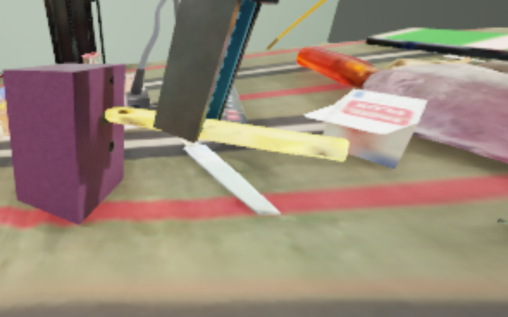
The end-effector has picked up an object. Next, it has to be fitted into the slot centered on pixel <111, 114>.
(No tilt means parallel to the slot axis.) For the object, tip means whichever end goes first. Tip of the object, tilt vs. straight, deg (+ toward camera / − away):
-7°
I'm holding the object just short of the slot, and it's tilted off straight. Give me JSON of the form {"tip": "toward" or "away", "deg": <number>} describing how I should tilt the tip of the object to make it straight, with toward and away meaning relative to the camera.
{"tip": "toward", "deg": 7}
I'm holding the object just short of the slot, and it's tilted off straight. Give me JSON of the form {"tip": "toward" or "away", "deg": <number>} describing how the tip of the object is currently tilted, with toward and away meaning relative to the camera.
{"tip": "away", "deg": 7}
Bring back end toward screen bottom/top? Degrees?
Toward screen top, 2°
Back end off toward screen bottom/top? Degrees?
Toward screen bottom, 2°
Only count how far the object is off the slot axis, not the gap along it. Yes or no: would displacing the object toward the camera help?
No
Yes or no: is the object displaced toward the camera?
Yes
